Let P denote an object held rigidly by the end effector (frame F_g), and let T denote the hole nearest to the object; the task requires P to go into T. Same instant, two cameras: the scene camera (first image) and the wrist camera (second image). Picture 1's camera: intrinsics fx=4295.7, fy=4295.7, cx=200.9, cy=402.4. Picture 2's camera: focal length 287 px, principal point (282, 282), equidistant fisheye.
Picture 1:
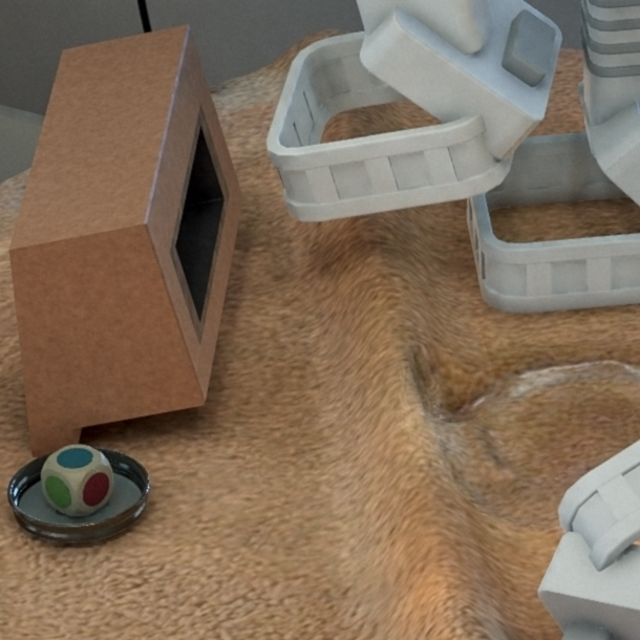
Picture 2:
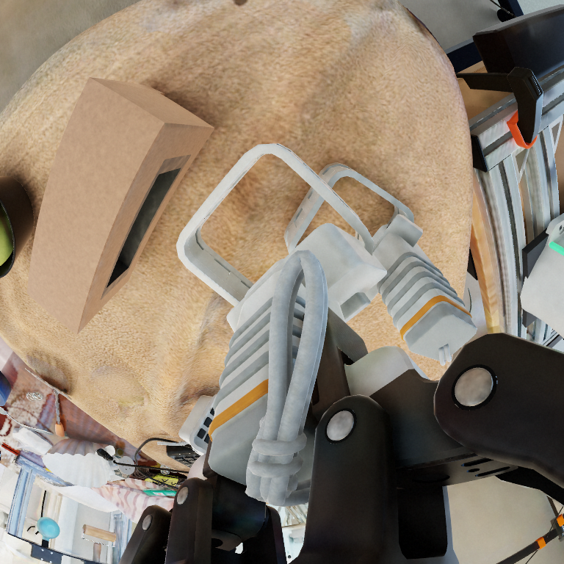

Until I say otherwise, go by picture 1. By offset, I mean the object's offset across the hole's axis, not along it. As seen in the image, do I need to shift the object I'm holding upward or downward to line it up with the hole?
downward
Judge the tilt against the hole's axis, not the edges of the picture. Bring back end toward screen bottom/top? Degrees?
Toward screen top, 2°
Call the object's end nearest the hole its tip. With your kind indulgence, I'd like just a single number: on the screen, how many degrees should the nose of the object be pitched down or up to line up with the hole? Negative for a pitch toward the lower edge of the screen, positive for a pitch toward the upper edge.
-2°
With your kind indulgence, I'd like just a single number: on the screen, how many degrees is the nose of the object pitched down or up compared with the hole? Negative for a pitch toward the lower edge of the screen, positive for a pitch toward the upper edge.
+2°
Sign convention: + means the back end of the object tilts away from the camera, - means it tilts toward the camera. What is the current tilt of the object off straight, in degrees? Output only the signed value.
-5
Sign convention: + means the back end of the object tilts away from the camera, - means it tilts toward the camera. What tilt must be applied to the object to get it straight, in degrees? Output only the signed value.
+5
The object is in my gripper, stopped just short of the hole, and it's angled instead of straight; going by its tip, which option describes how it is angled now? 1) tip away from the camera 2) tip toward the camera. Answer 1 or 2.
1
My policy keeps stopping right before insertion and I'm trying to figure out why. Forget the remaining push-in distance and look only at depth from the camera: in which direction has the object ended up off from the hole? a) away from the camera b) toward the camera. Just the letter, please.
a
